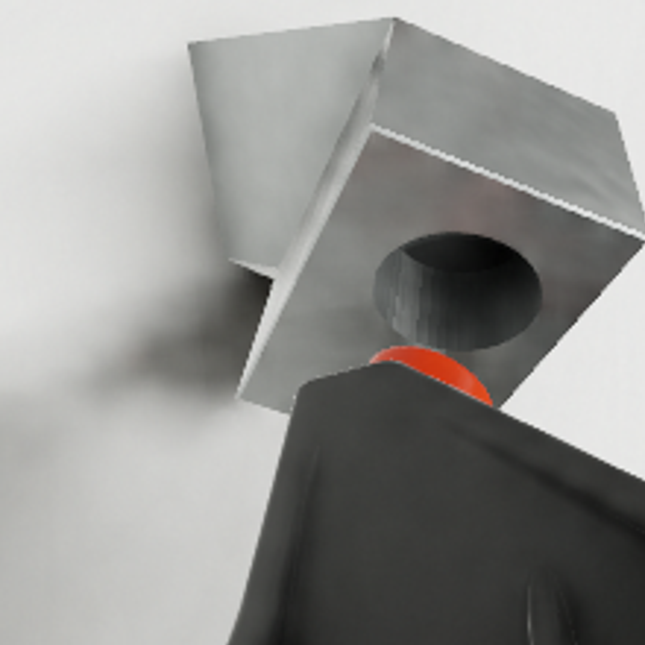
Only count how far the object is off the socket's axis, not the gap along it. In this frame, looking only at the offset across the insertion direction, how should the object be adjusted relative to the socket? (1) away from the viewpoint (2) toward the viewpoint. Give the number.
1

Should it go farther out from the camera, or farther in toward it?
Farther out from the camera, 1.3 mm.

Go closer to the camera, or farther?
Farther.

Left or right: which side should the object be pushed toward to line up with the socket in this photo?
right

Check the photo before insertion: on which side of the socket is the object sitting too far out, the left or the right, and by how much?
The left, 2.8 mm

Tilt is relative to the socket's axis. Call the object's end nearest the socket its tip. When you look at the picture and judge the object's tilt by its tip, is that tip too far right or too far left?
The tip is too far right.

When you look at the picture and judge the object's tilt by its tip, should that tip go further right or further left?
The tip should go further left.
